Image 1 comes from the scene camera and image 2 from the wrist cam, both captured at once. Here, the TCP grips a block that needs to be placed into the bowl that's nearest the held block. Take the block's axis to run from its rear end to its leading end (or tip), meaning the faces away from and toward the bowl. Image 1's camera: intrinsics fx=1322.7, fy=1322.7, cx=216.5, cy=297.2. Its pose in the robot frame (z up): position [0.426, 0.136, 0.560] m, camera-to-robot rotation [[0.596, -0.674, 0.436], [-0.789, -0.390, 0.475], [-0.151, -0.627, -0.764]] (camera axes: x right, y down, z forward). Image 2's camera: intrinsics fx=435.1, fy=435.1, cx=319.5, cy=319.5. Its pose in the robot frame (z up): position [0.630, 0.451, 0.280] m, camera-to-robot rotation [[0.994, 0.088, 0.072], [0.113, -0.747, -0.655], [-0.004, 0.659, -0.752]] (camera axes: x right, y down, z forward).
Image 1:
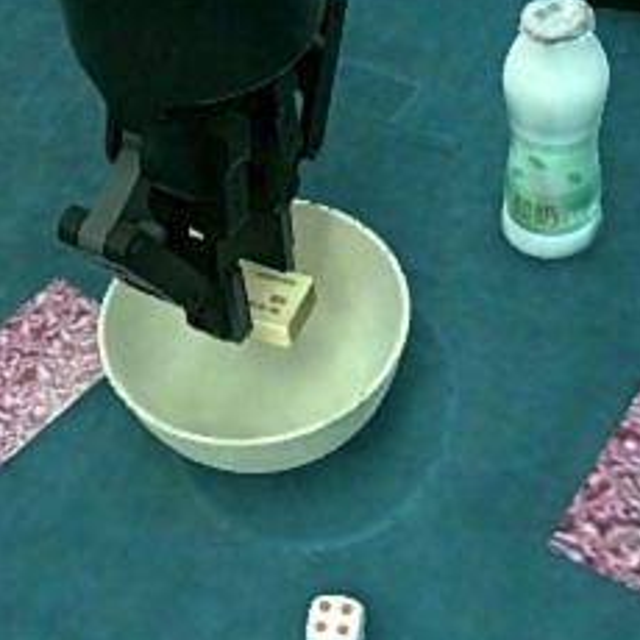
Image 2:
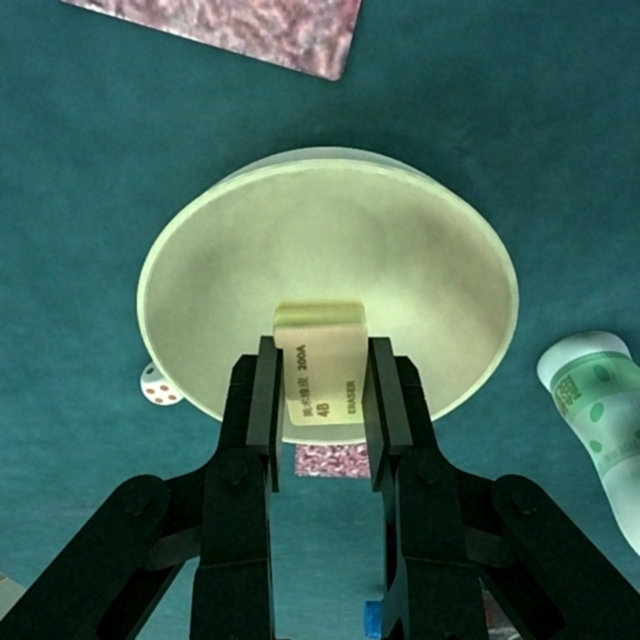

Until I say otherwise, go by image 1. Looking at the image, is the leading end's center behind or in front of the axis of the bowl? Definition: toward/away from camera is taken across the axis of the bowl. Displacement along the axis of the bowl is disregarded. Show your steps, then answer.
Image 1: leading end at (252,310), bowl at (251,311)
Image 2: leading end at (324,350), bowl at (326,342)
Let g be the gap along the axis, d the offset away from image 1's camera, and s the offset to the right in image 1
s ≈ 0.5 mm
In image 1 it looks 0.2 mm out along the axis: 0.63 g + 0.77 d = 0.2
In image 2 it looks 2.5 mm out along the axis: 0.7 g - 0.44 d + 0.57 s = 2.5
Solving: g = 2.2 mm, d = -1.5 mm
Answer: in front
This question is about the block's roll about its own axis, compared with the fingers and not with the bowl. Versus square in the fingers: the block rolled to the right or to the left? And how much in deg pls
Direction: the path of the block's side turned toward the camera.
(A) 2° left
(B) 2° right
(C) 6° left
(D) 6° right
D
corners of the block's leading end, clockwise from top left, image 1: (216,272), (319,299), (291,351), (186,321)
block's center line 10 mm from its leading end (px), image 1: (248,293)
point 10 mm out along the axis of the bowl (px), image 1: (247,294)
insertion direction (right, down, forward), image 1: [0.15, 0.63, 0.76]
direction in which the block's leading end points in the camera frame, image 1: [0.16, 0.64, 0.75]
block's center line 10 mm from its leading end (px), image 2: (324,374)
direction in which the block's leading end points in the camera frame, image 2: [-0.01, -0.64, 0.77]
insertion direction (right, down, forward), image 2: [0.00, -0.66, 0.75]
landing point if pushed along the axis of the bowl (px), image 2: (324,345)
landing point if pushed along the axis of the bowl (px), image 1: (253,314)
